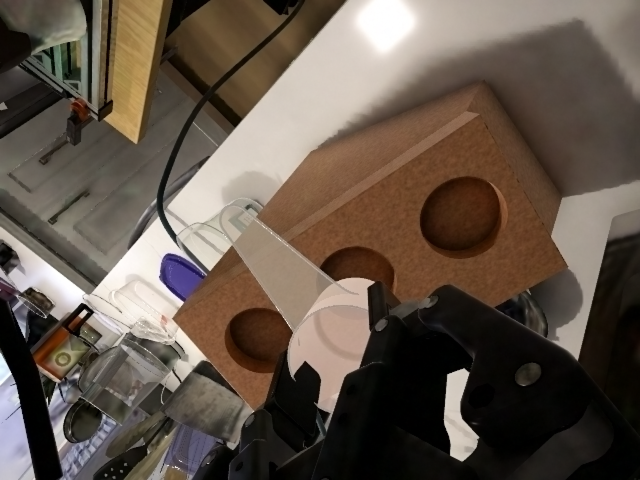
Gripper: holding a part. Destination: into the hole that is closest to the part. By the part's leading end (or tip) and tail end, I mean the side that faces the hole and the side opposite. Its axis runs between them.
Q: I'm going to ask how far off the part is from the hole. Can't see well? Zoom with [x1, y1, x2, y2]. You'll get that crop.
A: [270, 180, 520, 430]
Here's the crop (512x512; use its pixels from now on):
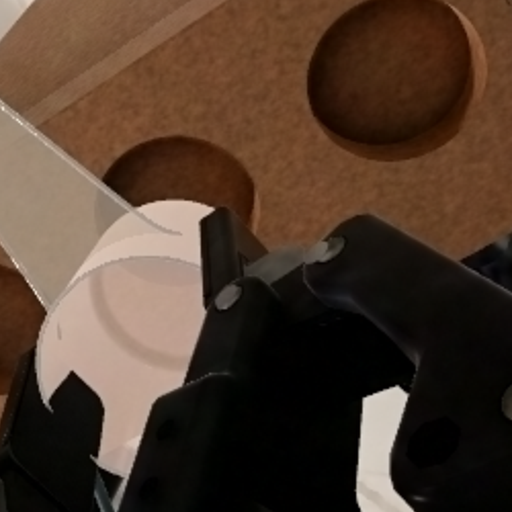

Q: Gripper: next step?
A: Tilt the part's tail end 6° right and 8° farther from the camera, pivoting on its leading end. Move the part 2.2 mm closer to the camera. Then slide it straight in.
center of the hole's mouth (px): [176, 213]
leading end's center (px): [178, 283]
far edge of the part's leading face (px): [180, 364]
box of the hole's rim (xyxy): [94, 136, 259, 285]
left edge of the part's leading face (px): [93, 282]
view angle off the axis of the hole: 25°
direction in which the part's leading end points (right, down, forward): [0.18, -0.19, 0.97]
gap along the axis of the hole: 36.0 mm
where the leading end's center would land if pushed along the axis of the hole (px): [175, 220]
